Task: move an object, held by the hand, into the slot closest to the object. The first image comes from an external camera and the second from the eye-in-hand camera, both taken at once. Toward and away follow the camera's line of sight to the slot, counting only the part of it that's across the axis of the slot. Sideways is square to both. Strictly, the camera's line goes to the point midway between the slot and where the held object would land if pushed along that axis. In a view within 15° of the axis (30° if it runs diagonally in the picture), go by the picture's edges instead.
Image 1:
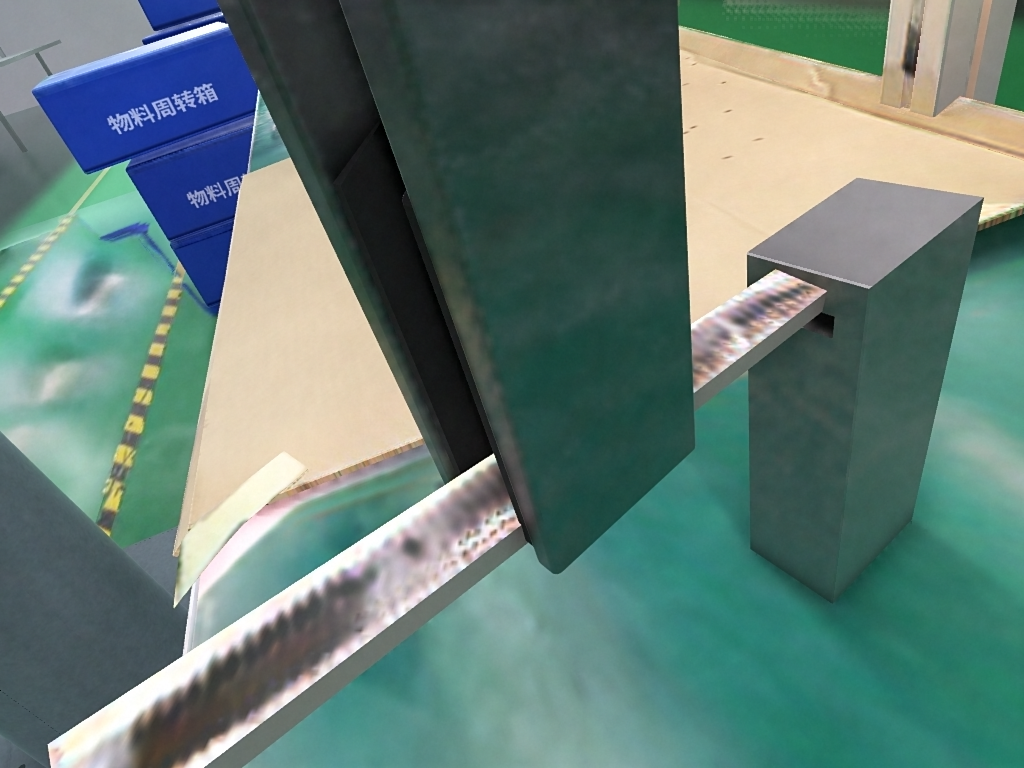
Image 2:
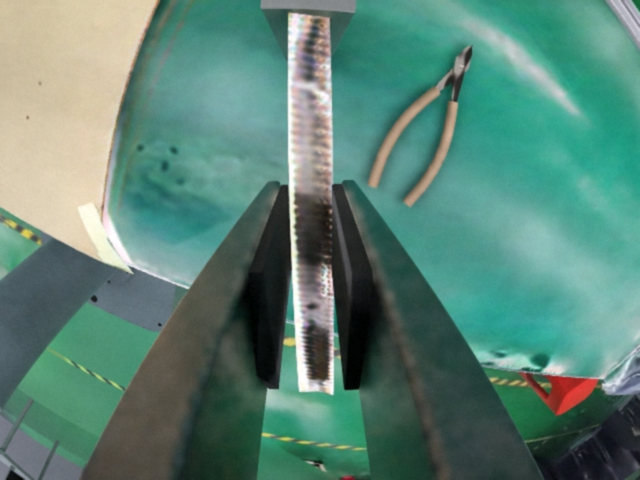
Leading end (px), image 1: (800, 288)
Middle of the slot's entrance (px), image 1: (803, 317)
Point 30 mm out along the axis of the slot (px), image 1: (707, 392)
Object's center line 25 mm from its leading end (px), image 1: (725, 341)
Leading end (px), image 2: (308, 15)
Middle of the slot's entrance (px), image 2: (309, 19)
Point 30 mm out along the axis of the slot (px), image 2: (304, 106)
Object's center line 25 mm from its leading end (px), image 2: (308, 92)
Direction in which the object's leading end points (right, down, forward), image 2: [0.00, -0.94, -0.34]
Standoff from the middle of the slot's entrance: 0.9 mm
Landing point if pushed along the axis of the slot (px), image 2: (308, 12)
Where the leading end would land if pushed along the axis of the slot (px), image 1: (803, 286)
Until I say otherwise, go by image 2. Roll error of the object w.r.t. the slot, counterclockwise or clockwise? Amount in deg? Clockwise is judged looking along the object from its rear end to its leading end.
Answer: 5 deg clockwise
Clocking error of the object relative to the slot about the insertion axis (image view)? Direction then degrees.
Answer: CW 5 deg
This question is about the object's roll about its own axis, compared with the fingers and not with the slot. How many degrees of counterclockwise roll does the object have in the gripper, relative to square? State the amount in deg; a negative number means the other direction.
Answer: -6
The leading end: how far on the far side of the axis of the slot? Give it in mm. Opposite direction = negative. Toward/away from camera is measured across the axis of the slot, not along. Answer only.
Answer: -7.5
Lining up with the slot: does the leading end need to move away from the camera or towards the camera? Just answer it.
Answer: Away
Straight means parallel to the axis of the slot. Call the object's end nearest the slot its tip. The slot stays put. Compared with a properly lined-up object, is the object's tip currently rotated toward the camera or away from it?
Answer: The tip is rotated 6° away from the camera.
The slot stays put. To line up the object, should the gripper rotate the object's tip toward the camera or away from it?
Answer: Rotate the tip 6° toward the camera.
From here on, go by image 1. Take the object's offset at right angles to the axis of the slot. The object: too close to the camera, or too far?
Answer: Too close
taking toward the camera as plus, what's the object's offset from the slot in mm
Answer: +5.6 mm
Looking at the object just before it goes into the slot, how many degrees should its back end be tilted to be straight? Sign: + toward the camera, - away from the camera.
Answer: -6°
